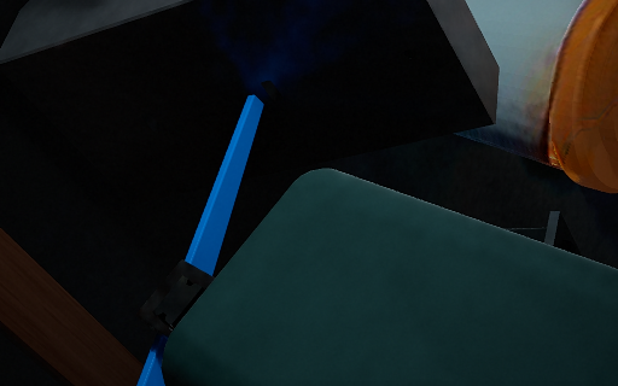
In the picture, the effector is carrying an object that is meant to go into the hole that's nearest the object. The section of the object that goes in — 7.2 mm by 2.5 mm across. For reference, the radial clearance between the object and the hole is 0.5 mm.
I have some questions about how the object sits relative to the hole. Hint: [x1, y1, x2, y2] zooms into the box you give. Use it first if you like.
[200, 50, 340, 190]
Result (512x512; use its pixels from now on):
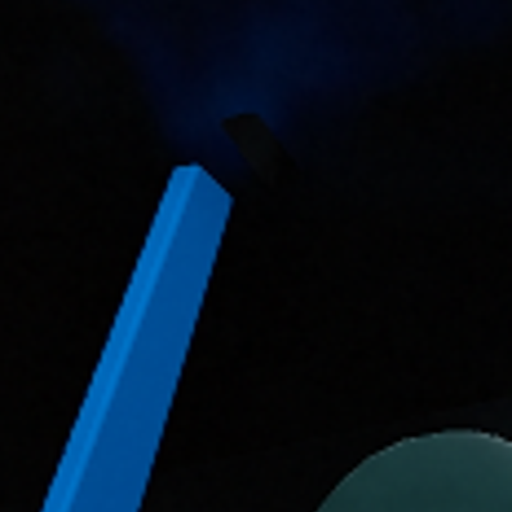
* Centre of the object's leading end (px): (205, 178)
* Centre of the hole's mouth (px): (262, 149)
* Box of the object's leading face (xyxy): [178, 153, 233, 203]
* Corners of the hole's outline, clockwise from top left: (217, 120), (255, 109), (306, 178), (268, 188)
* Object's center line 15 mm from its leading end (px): (156, 321)
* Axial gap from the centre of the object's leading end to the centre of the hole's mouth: 1.6 mm
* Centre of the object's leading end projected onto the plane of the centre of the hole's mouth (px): (209, 164)
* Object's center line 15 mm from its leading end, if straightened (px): (168, 316)

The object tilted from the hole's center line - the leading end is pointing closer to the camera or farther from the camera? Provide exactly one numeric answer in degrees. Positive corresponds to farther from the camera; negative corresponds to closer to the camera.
-4

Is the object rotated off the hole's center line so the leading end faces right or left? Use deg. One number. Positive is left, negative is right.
-3

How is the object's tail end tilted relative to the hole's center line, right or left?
Left

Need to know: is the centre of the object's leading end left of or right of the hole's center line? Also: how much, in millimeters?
3.8 mm left

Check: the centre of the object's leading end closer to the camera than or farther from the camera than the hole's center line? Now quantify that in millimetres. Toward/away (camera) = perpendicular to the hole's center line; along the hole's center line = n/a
3.4 mm farther

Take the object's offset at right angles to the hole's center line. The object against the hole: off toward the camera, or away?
away

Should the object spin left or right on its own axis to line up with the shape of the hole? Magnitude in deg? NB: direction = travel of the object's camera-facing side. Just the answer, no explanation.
3° left

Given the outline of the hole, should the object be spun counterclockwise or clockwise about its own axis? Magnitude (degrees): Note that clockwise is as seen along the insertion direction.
3° counterclockwise
